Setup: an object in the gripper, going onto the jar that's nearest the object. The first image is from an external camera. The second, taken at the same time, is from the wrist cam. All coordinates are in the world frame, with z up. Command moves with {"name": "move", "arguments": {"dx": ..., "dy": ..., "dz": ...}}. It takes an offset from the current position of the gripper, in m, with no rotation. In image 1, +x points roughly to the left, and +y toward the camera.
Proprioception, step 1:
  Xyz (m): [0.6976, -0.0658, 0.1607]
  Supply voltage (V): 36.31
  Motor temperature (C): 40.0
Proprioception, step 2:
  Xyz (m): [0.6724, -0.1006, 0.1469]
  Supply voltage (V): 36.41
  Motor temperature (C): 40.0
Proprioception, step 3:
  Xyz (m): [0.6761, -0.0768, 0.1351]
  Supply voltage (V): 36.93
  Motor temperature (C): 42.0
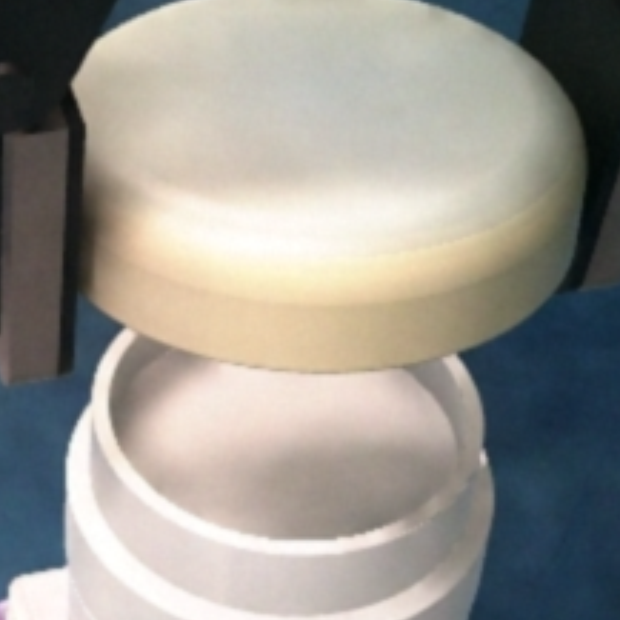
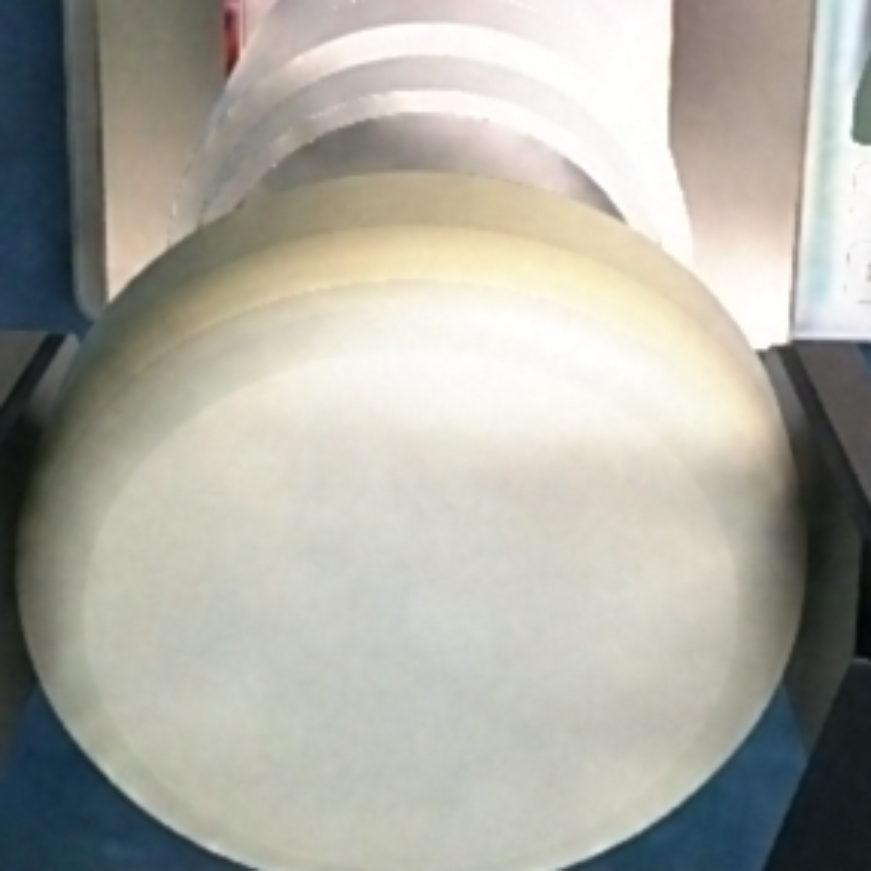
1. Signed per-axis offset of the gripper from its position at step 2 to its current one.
[0.0037, 0.0238, -0.0118]
